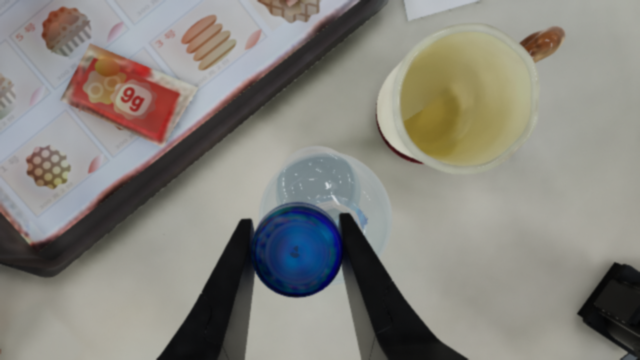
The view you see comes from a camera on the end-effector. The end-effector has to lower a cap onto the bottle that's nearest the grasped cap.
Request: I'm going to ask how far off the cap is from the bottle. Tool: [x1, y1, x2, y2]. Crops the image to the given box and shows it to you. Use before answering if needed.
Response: [160, 140, 380, 360]
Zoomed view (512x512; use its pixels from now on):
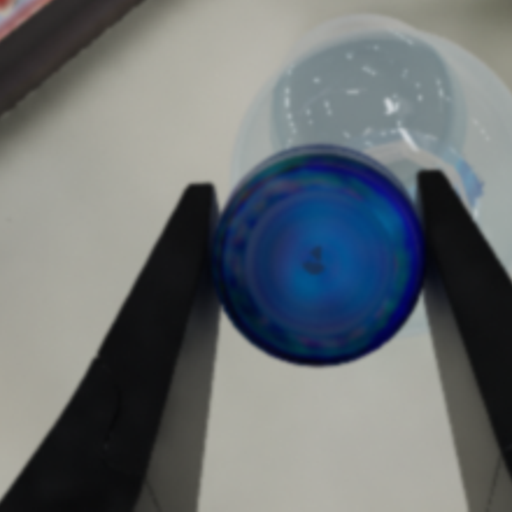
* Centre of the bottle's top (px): (398, 227)
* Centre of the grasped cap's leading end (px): (319, 242)
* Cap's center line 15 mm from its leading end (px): (319, 262)
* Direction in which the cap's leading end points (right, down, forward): [-0.05, -0.04, 1.00]
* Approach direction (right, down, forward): [-0.04, -0.11, 0.99]
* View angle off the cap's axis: 11.1 degrees
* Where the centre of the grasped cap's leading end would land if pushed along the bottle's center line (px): (320, 224)
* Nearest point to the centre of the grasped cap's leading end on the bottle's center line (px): (403, 245)
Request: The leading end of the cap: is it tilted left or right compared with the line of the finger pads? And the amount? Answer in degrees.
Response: Left, 0.3 degrees
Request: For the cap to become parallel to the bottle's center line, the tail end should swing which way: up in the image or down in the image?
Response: Down
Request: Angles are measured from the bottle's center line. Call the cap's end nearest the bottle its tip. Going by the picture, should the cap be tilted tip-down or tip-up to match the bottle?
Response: tip-up
